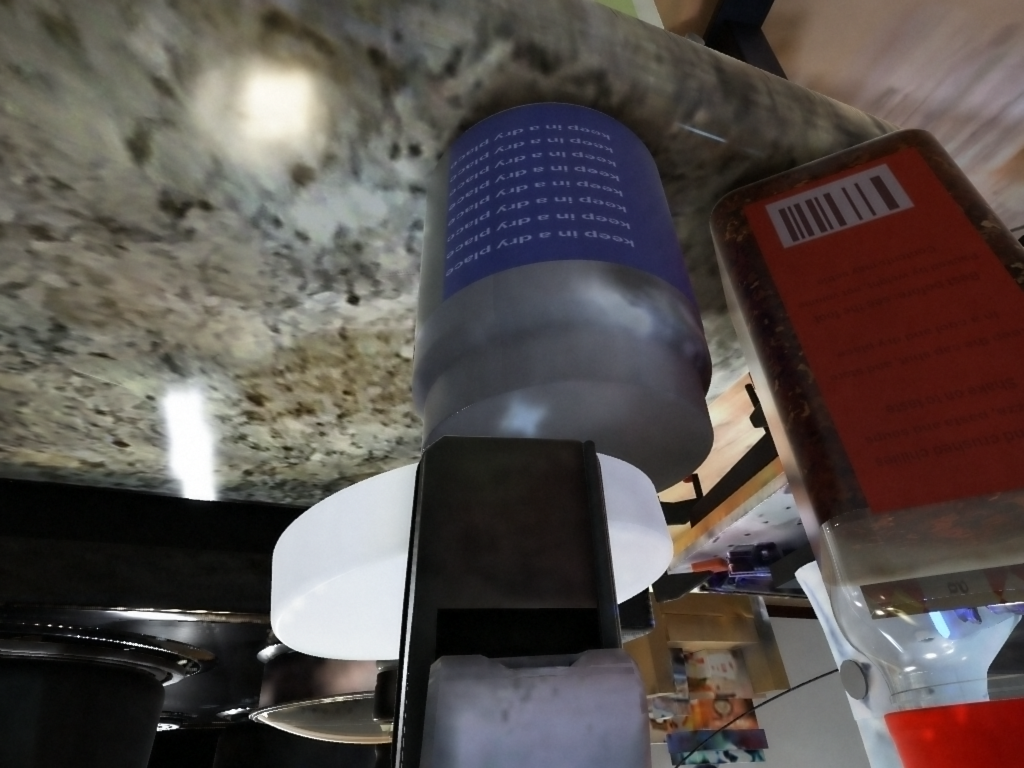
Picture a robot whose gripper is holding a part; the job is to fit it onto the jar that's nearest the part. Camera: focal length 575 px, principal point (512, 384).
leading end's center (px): (474, 541)
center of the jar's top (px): (566, 462)
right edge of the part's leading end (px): (652, 505)
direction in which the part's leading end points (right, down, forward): [-0.19, -0.79, 0.58]

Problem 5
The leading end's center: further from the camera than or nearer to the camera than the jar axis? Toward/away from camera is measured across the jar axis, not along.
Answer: nearer

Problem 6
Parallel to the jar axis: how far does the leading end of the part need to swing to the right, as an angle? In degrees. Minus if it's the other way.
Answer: +9

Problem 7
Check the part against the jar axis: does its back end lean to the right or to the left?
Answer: right

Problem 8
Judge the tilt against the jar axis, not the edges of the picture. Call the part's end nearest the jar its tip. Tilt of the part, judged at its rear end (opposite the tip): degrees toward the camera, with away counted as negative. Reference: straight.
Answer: 2°

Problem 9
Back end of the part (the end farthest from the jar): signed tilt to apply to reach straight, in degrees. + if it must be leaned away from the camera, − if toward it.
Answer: 2°
